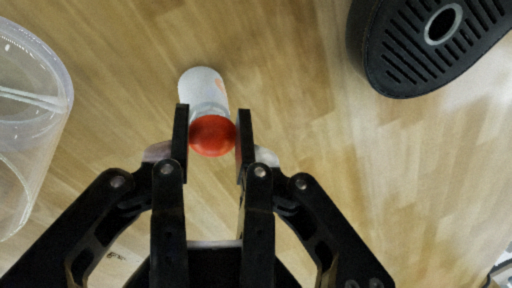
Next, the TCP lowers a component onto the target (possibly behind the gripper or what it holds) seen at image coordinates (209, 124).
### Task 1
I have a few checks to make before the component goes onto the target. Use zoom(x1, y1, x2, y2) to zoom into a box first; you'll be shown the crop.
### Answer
zoom(170, 80, 270, 180)
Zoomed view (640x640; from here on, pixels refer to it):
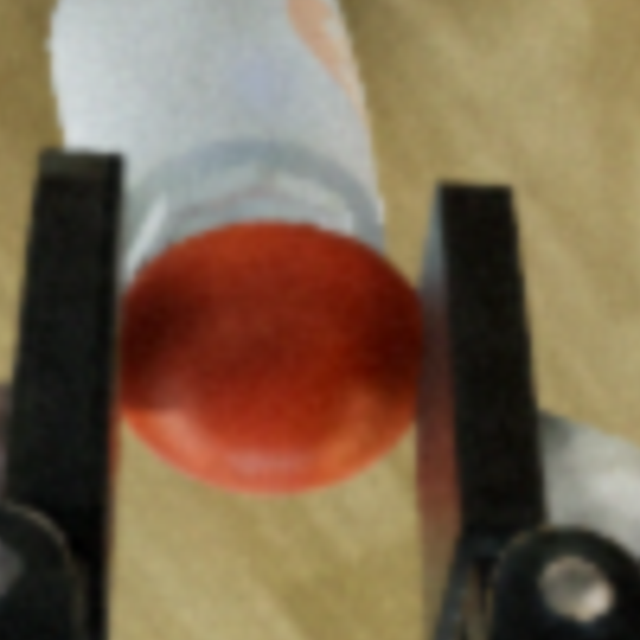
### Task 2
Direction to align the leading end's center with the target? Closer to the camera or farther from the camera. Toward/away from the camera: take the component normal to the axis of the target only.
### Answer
farther
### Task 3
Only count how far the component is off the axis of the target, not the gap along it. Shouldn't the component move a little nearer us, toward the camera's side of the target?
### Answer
No
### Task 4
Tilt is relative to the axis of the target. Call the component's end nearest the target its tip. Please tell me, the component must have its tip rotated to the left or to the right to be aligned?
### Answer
To the left.
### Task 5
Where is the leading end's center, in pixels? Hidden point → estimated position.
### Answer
[272, 346]
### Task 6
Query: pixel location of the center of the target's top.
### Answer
[251, 287]
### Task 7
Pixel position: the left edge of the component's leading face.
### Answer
[114, 366]
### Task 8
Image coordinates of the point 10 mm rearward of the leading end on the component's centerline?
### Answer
[273, 418]
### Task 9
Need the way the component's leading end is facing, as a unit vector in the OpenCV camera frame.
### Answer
[-0.13, -0.66, 0.74]
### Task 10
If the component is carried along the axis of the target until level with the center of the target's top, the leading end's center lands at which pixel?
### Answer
[256, 272]
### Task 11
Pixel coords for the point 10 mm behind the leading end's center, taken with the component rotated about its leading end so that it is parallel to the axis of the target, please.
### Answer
[287, 415]
